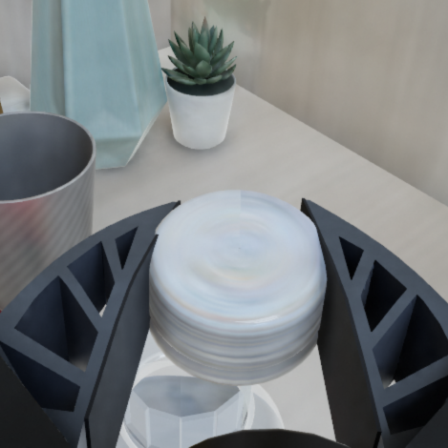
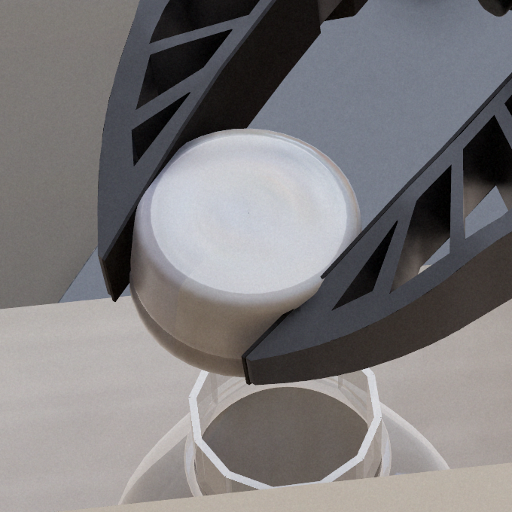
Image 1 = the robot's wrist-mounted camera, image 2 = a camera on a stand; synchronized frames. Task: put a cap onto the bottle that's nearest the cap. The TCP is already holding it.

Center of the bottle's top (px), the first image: [186, 361]
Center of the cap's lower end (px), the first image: [234, 307]
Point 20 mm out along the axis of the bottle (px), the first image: [186, 310]
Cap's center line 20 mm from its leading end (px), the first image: [239, 250]
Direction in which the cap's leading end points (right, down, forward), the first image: [-0.04, 0.74, 0.67]
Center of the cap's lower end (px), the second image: [245, 282]
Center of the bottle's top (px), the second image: [285, 407]
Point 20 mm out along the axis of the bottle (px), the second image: [283, 352]
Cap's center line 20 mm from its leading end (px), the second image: [248, 215]
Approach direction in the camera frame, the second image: [0.02, 0.53, 0.85]
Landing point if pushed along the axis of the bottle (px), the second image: [249, 357]
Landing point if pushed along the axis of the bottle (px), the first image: [229, 377]
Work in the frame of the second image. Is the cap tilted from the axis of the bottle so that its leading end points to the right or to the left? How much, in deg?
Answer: Left, 3 degrees
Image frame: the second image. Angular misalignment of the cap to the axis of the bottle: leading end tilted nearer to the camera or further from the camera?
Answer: Nearer
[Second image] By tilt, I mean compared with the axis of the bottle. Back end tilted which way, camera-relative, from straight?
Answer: Away from the camera.
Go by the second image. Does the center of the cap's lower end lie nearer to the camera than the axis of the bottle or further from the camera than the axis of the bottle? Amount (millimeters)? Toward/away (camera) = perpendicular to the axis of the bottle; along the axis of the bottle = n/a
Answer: Further, 10.7 mm
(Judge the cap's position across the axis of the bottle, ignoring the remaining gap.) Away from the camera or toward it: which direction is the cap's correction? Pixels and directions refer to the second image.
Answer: Toward the camera.
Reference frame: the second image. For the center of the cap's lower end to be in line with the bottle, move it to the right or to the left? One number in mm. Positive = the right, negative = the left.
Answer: +6.2
